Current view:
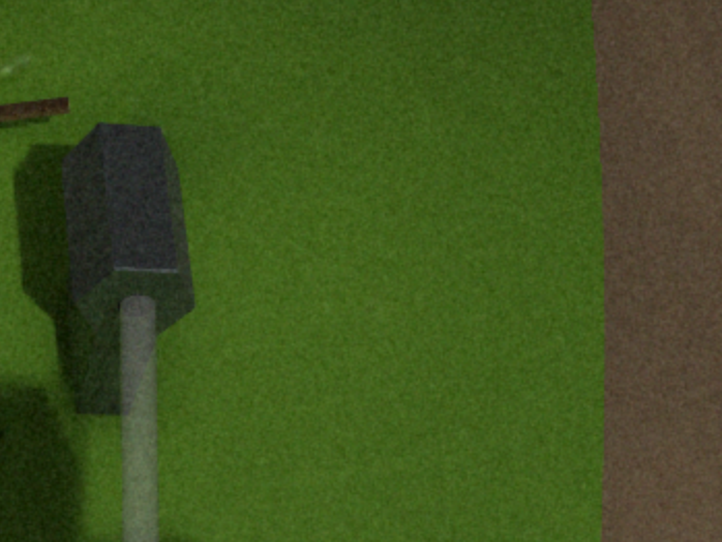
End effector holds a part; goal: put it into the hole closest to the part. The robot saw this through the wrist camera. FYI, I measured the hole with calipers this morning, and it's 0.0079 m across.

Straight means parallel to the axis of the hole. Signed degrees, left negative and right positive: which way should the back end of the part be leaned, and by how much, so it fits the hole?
+5°
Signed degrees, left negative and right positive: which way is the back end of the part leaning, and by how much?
-5°
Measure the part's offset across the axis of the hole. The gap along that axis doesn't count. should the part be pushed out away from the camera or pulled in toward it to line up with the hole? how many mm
pushed out away from the camera, 8.4 mm
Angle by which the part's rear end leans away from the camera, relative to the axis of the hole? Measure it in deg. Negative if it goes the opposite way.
4
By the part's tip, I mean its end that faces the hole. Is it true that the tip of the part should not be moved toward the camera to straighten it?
Yes
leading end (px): (137, 304)
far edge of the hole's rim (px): (136, 317)
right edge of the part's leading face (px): (155, 304)
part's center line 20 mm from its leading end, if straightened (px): (147, 388)
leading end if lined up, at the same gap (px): (137, 328)
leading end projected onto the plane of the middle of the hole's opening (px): (135, 281)
